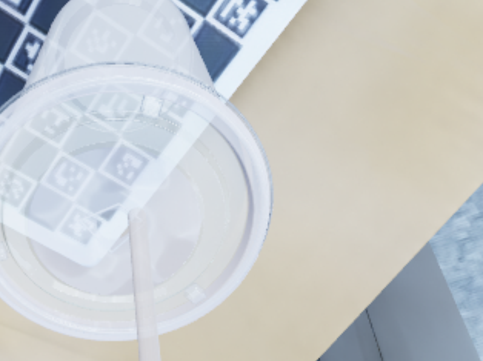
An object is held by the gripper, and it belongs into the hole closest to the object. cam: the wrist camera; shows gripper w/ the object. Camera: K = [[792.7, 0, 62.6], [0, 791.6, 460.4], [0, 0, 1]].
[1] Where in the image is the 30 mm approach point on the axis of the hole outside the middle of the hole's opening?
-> [111, 286]

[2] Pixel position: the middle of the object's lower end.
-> [136, 215]

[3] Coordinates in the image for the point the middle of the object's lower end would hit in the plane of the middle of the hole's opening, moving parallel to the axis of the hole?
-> [136, 208]

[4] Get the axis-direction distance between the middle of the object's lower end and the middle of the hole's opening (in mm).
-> 3.6 mm

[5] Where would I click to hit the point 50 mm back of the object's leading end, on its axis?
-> [147, 331]

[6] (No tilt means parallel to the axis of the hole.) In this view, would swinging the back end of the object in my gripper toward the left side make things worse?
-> No

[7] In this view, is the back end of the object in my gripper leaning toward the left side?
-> No

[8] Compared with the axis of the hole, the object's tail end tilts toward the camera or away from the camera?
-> Away

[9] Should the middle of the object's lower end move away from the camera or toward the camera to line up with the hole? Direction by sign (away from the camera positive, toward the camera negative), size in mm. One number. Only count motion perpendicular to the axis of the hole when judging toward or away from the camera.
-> 6.8

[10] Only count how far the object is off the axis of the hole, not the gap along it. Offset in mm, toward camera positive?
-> 6.8 mm

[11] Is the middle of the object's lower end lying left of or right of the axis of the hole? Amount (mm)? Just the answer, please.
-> Right, 8.6 mm

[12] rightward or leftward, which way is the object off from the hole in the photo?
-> rightward

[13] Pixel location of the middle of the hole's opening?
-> [110, 228]

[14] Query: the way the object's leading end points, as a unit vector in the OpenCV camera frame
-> [-0.01, -0.83, 0.56]
